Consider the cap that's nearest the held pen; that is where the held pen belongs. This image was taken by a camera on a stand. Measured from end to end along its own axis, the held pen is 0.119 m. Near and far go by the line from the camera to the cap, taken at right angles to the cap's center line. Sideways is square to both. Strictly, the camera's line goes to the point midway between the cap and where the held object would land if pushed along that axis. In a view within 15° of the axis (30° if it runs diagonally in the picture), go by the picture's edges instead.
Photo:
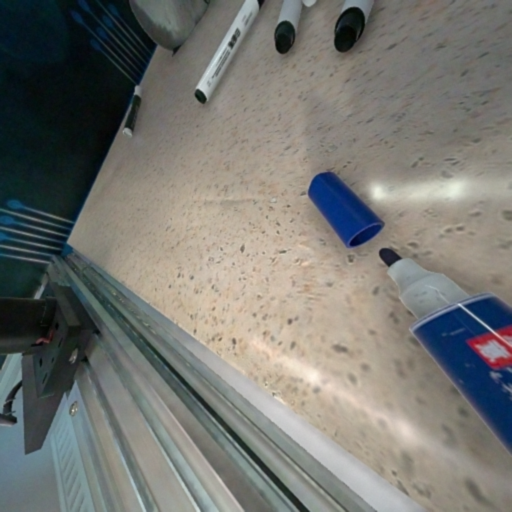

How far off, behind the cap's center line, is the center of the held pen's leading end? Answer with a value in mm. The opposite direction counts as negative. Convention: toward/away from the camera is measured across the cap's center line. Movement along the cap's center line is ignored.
-5.0

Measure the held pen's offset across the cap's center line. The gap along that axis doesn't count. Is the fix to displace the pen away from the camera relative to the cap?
Yes

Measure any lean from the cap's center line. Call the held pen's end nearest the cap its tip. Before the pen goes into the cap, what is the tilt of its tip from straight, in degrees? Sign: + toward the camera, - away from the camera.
-13.1°

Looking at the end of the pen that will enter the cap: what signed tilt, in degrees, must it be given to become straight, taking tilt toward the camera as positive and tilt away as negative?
13.1°
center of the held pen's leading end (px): (381, 249)
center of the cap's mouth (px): (364, 236)
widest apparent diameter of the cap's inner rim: 37 px
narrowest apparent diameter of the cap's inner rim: 11 px
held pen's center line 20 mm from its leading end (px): (433, 300)
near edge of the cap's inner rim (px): (360, 231)
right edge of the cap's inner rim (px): (381, 225)
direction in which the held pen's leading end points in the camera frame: [-0.21, -0.70, 0.68]
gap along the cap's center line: 8.7 mm
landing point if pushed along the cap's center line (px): (364, 230)
